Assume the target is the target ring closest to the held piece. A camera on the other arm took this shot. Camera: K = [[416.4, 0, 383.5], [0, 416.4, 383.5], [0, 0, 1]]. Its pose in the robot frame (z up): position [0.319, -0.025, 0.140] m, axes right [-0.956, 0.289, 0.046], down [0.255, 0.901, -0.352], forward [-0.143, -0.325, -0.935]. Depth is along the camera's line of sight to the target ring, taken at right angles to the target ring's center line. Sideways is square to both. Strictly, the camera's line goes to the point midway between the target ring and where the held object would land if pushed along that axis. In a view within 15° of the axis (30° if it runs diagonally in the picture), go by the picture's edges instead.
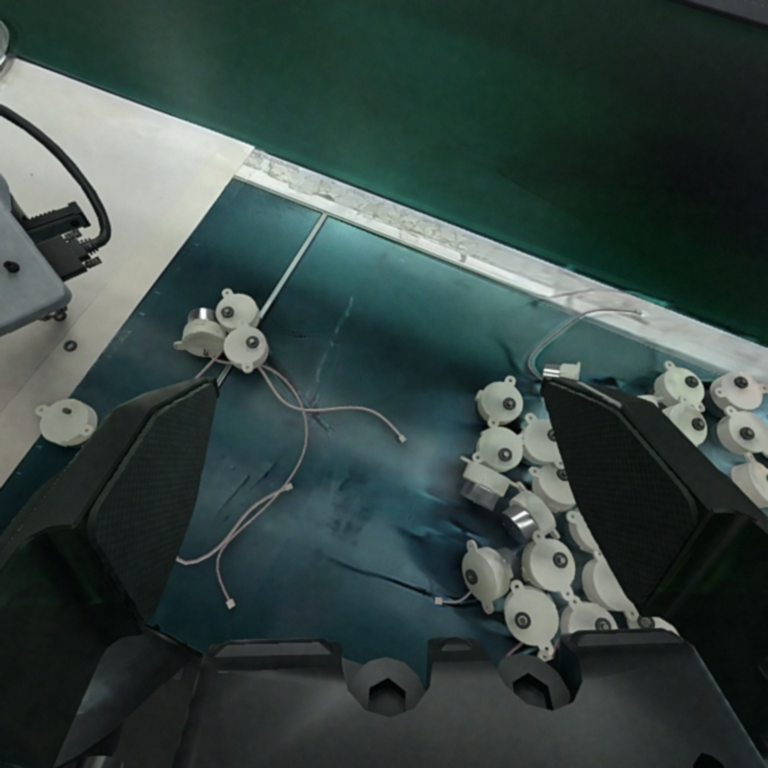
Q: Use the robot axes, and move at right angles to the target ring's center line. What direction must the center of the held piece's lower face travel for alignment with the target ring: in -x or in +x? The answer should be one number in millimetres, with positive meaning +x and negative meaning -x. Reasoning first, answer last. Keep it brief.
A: Move down in the image ≈ -1.5 mm, along [0.78, 0.63, 0.00]
Move away from the camera ≈ -1.9 mm, along [0.63, -0.78, 0.00]
x: -1.5 × 0.78 + -1.9 × 0.63 = -2.4 mm
Answer: -2.4
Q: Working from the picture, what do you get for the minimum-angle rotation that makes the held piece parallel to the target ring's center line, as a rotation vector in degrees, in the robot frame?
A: [2, 10, 0]
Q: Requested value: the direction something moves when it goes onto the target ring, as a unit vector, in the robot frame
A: [0.00, 0.00, -1.00]
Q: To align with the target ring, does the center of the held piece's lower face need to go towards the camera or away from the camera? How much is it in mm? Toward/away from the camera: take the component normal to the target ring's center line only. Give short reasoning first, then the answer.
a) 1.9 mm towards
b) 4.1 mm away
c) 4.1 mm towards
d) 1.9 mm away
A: Leading end at (52, 313), target ring at (59, 315)
Gap along the axis ≈ 3.6 mm
Pushed straight on, it lands at (56, 315)
Its miss has a component of 2.0 px away from the camera
Scale that way ≈ 1.07 px/mm
Offset = 2.0 / 1.07 = 1.9 mm
Answer: a
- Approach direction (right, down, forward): [-0.05, 0.35, 0.93]
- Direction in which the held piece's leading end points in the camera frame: [-0.22, 0.35, 0.91]
